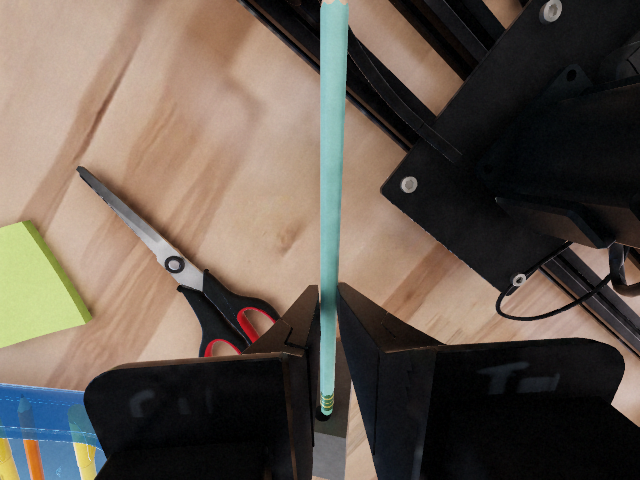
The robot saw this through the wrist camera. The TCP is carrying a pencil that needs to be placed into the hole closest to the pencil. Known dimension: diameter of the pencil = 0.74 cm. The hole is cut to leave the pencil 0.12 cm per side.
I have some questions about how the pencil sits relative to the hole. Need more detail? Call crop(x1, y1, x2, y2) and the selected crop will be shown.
crop(280, 340, 380, 440)
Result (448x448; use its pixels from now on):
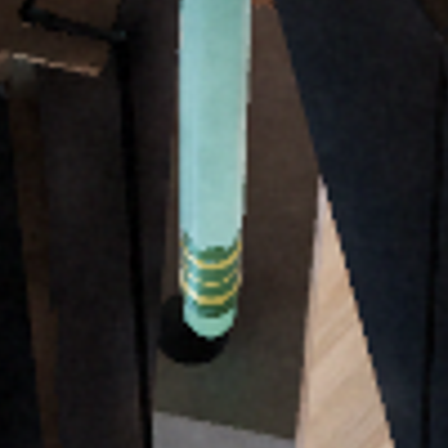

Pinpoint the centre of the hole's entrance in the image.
(191, 327)

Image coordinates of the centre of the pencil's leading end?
(209, 314)

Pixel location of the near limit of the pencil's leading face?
(209, 341)

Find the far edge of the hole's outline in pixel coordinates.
(192, 291)

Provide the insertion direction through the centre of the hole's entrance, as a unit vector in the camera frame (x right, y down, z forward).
[0.00, 0.95, 0.30]

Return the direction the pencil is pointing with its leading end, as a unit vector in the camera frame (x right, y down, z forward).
[0.00, 0.90, 0.44]

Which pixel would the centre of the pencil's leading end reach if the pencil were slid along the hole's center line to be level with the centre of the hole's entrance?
(209, 330)

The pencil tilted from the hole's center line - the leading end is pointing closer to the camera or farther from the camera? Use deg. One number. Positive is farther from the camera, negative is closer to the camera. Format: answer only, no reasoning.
8.7

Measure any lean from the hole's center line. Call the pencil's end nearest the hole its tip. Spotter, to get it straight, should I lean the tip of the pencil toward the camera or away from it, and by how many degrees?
Toward the camera, 8.7°

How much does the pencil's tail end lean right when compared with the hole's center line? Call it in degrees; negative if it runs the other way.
0.3
